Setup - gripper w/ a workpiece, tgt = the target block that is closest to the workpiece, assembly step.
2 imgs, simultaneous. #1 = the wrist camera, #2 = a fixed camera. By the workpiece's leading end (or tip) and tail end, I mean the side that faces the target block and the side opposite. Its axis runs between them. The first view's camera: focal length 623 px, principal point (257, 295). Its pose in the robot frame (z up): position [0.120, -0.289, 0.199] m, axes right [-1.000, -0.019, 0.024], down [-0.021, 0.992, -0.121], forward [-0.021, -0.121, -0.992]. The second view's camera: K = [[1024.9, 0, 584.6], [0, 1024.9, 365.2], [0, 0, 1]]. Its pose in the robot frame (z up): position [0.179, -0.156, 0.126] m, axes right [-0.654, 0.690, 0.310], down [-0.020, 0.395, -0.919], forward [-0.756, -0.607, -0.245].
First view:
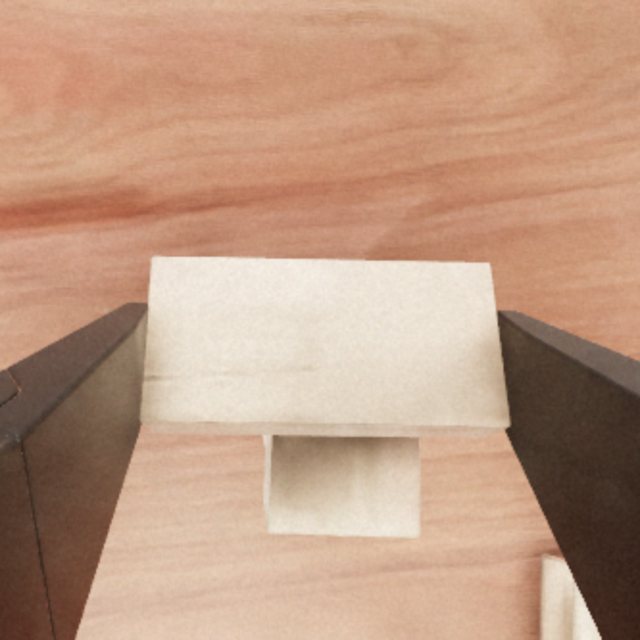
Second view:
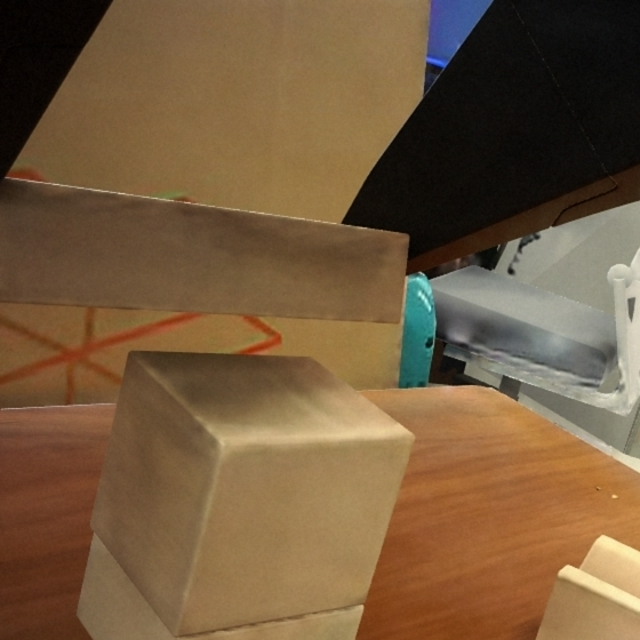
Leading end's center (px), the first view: (315, 358)
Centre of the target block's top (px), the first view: (345, 459)
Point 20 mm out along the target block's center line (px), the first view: (365, 477)
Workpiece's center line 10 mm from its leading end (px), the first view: (321, 344)
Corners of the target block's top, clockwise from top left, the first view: (269, 382), (420, 384), (422, 539), (267, 537)
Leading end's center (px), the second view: (174, 301)
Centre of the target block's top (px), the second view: (273, 392)
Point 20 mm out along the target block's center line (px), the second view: (308, 258)
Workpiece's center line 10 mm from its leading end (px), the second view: (181, 232)
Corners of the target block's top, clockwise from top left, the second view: (122, 348), (310, 354), (420, 435), (225, 444)
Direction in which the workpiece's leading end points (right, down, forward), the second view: [-0.14, 0.98, 0.11]
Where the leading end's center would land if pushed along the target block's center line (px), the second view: (166, 338)
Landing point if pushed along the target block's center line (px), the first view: (312, 359)
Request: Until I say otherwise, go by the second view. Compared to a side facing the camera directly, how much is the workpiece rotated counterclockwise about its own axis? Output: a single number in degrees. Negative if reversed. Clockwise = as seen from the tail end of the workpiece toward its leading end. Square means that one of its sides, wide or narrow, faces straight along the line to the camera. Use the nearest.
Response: +27
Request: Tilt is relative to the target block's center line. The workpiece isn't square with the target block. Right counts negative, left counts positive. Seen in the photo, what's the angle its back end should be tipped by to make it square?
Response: -7°
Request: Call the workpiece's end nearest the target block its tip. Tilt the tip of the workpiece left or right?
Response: Left
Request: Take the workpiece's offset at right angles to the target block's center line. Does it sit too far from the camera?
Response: Yes.
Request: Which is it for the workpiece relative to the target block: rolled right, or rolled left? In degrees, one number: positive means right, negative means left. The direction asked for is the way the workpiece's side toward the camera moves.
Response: 0
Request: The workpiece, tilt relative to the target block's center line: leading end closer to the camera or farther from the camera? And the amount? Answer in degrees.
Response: Closer, 11°
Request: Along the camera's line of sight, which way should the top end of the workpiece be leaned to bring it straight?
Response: Toward the camera
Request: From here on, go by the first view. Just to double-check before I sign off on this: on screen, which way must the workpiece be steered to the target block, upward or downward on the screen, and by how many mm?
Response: Downward, 19.7 mm
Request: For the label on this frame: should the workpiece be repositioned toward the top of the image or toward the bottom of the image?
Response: Bottom
